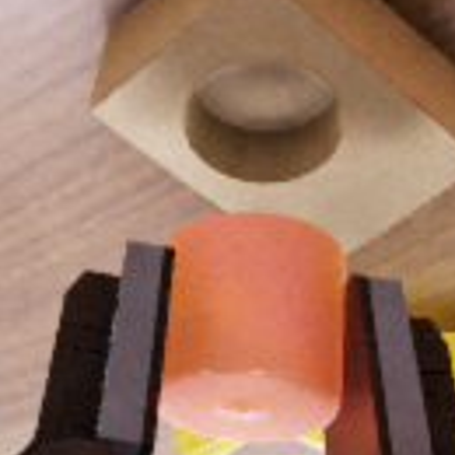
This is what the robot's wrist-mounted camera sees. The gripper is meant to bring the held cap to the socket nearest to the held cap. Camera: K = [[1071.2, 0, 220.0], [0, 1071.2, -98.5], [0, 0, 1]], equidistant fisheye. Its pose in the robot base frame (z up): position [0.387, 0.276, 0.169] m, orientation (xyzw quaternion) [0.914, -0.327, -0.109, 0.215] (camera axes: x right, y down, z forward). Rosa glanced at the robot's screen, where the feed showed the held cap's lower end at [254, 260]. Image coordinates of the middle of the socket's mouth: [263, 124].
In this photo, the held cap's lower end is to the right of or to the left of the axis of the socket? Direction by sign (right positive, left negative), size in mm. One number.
-0.5
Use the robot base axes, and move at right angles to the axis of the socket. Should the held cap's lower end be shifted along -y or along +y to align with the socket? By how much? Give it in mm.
-y, 0.3 mm
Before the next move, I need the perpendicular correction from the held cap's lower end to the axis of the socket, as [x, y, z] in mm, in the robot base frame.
[0.3, -0.3, 0.0]
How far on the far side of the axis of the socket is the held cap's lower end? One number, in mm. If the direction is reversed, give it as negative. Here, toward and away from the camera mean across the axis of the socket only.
0.0
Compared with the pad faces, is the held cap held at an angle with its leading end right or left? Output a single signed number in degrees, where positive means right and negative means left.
0
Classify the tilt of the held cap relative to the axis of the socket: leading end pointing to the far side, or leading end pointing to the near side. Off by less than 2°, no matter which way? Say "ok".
Near side
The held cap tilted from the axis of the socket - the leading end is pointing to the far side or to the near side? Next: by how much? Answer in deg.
Near side, 12°
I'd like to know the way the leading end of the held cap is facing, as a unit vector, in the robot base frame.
[0.16, 0.15, -0.98]
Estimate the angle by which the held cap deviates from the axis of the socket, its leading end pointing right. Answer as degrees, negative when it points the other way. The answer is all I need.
1
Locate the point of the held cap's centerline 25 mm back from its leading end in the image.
[243, 411]
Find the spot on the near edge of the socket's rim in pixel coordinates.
[266, 59]
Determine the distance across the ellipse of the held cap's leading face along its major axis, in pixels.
181 px
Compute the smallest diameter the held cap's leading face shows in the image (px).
92 px
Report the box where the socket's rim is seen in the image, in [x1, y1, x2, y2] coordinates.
[183, 59, 344, 183]
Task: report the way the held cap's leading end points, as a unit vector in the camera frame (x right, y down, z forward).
[0.08, -0.64, 0.76]
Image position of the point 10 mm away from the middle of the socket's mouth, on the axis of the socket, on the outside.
[262, 162]
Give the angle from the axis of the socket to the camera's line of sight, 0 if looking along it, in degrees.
40°
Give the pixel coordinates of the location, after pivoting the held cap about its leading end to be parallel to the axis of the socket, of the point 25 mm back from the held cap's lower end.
[248, 392]
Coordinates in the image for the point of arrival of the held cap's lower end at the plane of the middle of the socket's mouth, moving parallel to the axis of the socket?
[261, 124]
